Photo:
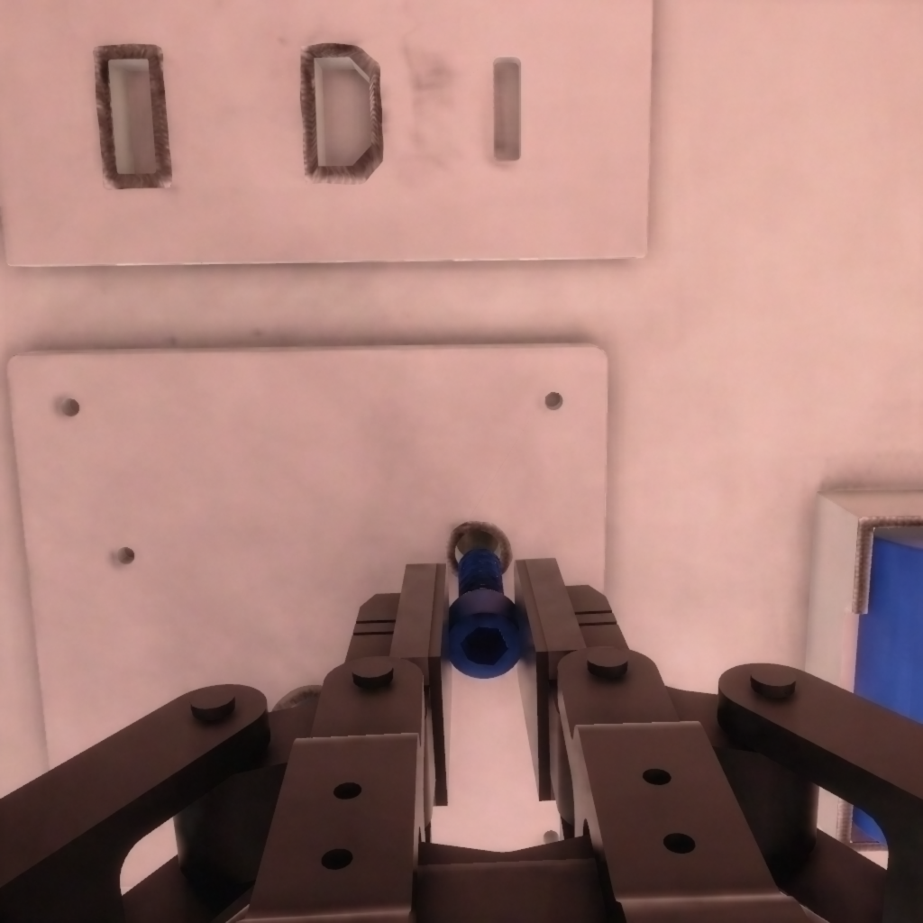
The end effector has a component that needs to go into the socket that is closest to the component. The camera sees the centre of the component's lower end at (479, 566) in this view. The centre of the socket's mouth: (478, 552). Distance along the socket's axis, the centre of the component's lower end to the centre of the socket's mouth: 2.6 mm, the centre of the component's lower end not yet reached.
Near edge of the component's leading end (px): (478, 547)
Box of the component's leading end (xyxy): [457, 547, 500, 585]
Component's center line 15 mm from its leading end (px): (481, 606)
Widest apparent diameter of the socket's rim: 46 px
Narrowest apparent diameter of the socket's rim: 44 px
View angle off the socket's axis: 17 deg
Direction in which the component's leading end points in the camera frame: [-0.01, -0.35, 0.93]
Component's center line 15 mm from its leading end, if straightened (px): (481, 592)
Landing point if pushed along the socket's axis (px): (479, 562)

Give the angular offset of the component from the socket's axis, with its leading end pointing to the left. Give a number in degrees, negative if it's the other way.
0

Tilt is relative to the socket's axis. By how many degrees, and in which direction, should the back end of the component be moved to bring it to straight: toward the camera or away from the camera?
10°, toward the camera

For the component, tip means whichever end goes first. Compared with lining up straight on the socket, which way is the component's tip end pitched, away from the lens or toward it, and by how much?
Toward the lens, 10°

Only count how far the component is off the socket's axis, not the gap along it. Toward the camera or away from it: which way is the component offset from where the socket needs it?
Away

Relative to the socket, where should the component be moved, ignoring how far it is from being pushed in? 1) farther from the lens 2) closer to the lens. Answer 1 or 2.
2
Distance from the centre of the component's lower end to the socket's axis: 2 mm
